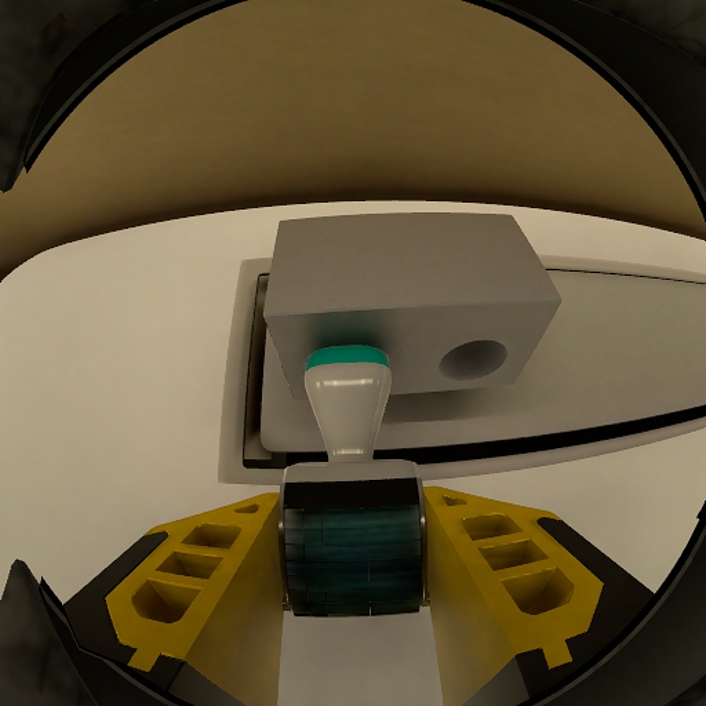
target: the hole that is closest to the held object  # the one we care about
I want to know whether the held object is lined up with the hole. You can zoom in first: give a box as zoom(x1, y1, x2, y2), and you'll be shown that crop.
zoom(160, 200, 580, 620)
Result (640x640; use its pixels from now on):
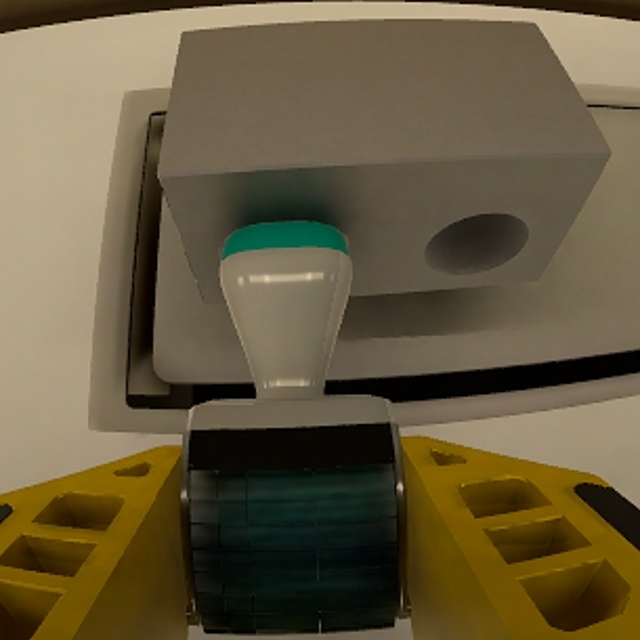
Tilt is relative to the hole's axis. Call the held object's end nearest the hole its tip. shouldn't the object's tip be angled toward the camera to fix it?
no
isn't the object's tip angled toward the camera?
yes
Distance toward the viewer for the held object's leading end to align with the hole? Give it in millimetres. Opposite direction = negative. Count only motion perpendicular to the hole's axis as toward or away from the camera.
-8.4
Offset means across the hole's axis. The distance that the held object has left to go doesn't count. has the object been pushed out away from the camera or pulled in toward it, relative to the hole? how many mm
pulled in toward the camera, 8.4 mm
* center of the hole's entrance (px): [285, 259]
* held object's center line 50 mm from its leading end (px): [293, 473]
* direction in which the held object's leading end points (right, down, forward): [-0.04, -0.85, 0.53]
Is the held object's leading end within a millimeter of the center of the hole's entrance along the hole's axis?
yes
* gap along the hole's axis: 0.3 mm
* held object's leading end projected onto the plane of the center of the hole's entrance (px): [285, 238]
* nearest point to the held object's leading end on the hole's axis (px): [285, 260]
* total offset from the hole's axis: 8.4 mm
